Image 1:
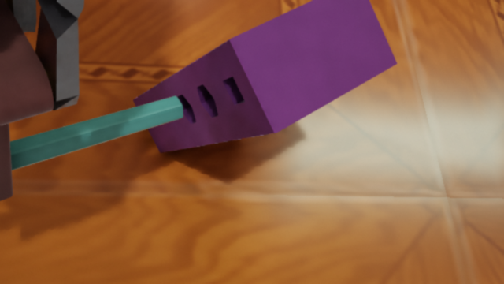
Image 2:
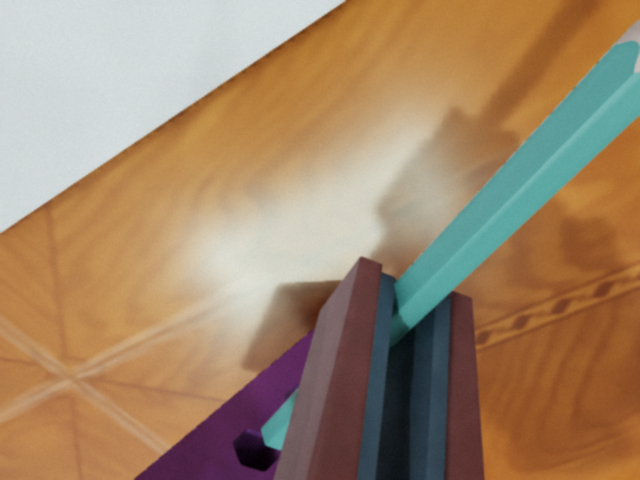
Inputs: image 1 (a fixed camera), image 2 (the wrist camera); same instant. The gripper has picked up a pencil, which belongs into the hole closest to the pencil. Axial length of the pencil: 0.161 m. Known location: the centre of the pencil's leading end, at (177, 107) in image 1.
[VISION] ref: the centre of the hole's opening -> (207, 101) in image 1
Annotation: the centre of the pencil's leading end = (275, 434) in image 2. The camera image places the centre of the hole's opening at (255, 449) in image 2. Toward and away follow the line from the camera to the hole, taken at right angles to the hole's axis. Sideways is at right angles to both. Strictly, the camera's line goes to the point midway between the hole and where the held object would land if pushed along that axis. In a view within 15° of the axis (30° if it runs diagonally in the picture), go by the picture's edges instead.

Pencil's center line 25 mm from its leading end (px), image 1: (111, 126)
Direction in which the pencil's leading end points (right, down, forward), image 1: [0.77, -0.28, 0.57]
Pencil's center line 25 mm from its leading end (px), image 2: (308, 401)
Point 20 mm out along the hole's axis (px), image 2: (278, 408)
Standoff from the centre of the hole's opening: 10.8 mm
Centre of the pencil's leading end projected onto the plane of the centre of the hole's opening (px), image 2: (263, 456)
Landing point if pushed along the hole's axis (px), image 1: (203, 94)
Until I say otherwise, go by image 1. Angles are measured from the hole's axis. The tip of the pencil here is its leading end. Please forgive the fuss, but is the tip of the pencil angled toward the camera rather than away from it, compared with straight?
No
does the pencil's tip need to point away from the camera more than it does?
no
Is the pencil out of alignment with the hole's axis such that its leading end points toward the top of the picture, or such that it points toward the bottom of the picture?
Down
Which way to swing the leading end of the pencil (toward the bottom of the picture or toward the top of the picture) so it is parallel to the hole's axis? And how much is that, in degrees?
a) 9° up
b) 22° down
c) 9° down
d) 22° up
a
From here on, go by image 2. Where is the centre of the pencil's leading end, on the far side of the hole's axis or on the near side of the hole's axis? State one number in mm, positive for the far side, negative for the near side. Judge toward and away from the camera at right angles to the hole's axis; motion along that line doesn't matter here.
-0.5
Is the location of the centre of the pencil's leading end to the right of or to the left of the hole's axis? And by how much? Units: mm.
2.7 mm right
